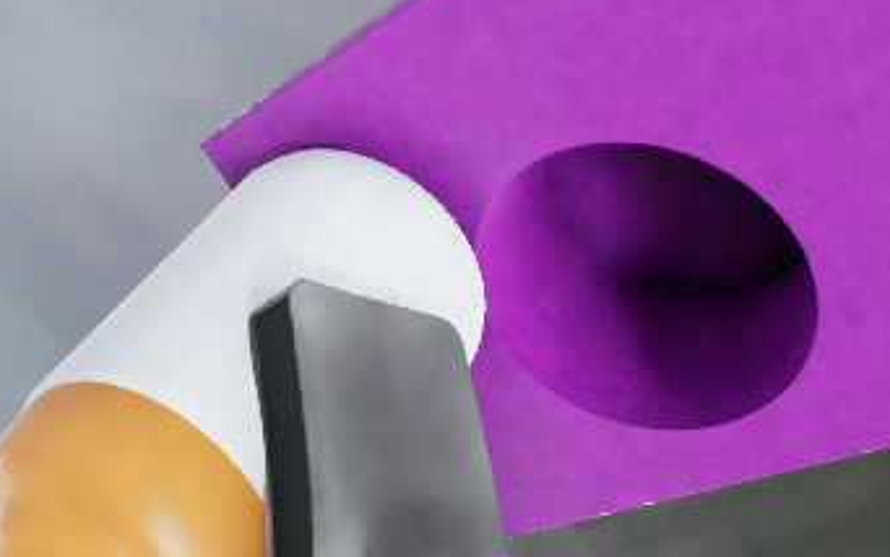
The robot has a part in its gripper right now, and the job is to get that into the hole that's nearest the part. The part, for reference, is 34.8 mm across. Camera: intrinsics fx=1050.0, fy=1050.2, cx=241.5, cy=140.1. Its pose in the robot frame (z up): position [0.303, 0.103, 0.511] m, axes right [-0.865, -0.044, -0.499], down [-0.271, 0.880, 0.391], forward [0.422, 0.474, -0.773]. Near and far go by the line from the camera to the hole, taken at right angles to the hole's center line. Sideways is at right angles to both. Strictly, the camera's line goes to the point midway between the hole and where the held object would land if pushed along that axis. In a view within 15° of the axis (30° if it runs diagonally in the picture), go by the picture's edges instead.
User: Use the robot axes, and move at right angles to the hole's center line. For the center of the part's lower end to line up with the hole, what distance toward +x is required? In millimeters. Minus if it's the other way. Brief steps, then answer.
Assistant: Move to the right ≈ 27.4 mm, along [-0.95, 0.31, 0.00]
Move away from the viewer ≈ -17.5 mm, along [0.31, 0.95, 0.00]
x: 27.4 × -0.95 + -17.5 × 0.31 = -31.5 mm
Answer: -31.5

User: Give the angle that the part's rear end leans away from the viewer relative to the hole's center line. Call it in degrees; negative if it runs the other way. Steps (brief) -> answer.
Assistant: Leading end at (354, 269)
50 mm back along its center line: (118, 550)
If it were straight, that would be at (115, 549)
The difference has a component of 2.1 px toward the viewer
At about 6.68 px/mm, that's 2.1 / 6.68 = 0.3 mm
Its rear end leans asin(0.3 / 50) = 0° that way
Answer: 0

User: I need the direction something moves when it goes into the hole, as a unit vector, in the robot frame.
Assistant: [0.00, 0.00, -1.00]

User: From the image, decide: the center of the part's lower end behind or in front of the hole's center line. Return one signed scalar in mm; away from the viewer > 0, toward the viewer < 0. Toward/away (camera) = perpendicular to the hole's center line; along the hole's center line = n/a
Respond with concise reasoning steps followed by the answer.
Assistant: Leading end at (354, 269), hole at (632, 292)
Gap along the axis ≈ 1.7 mm
Pushed straight in, it lands at (360, 263)
Its miss has a component of 121.8 px away from the viewer
Scale that way ≈ 6.94 px/mm
Offset = 121.8 / 6.94 = 17.6 mm
Answer: 17.6

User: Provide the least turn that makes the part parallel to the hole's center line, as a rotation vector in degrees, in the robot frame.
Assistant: [0, 0, 0]

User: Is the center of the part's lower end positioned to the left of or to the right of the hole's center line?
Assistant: left

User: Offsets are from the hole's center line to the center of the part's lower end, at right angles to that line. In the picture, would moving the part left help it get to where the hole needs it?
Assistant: No

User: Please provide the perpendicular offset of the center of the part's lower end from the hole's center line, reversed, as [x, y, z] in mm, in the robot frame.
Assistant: [-31.4, -8.4, 0.0]
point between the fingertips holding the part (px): (241, 373)
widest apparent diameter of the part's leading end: 273 px
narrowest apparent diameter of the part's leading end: 208 px
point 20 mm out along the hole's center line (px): (586, 399)
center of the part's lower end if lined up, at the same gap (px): (628, 300)
